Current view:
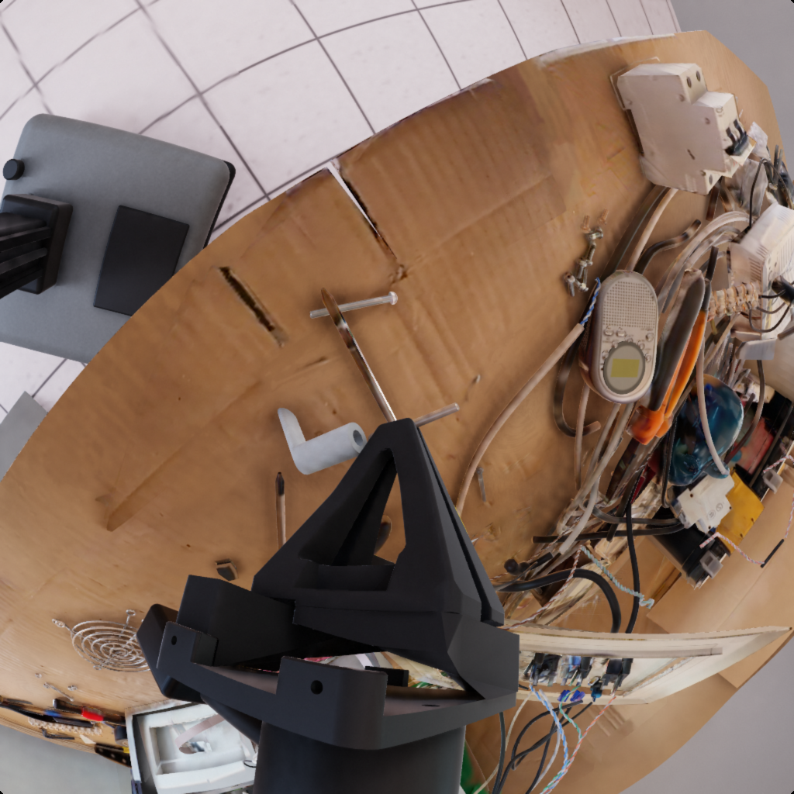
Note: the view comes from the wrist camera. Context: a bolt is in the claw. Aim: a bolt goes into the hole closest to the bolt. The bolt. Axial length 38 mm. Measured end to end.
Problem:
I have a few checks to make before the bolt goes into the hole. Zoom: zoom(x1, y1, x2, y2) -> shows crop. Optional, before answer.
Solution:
zoom(330, 370, 440, 480)
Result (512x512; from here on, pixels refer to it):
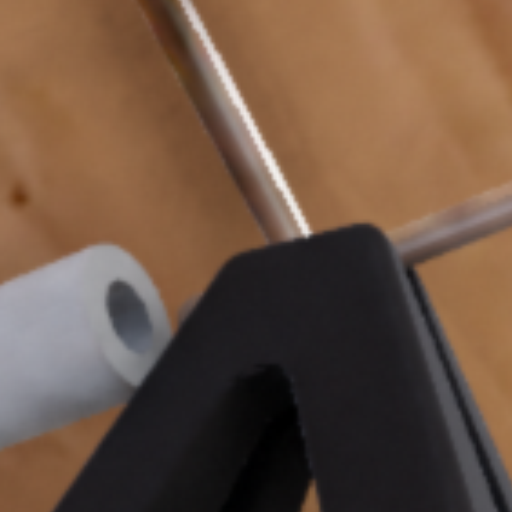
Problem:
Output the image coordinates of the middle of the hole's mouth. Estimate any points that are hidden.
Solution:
x=129, y=317
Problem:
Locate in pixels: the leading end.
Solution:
x=186, y=334
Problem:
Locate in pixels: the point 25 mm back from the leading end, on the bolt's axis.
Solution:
x=451, y=226
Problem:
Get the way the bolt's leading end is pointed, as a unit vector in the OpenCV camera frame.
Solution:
[-0.87, 0.39, 0.30]
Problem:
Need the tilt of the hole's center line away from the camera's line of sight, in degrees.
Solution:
61 degrees
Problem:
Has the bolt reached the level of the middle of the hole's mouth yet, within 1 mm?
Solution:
yes
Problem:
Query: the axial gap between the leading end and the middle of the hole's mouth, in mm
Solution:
0 mm
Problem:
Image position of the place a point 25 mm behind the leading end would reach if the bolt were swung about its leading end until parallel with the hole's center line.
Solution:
x=448, y=232
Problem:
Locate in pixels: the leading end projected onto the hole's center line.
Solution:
x=132, y=316
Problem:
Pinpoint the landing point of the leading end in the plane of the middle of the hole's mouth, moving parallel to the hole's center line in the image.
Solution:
x=183, y=335
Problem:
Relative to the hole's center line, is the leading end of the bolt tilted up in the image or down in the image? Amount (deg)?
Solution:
down, 1 degree
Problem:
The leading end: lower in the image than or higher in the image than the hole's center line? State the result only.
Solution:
lower
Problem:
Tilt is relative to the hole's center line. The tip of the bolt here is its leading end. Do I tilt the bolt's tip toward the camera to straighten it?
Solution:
No.
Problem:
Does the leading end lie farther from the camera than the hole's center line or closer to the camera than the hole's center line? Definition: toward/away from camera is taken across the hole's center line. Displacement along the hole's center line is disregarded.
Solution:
farther
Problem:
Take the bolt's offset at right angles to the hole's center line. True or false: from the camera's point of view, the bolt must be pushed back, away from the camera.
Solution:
False
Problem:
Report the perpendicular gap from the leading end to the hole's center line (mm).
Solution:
8 mm
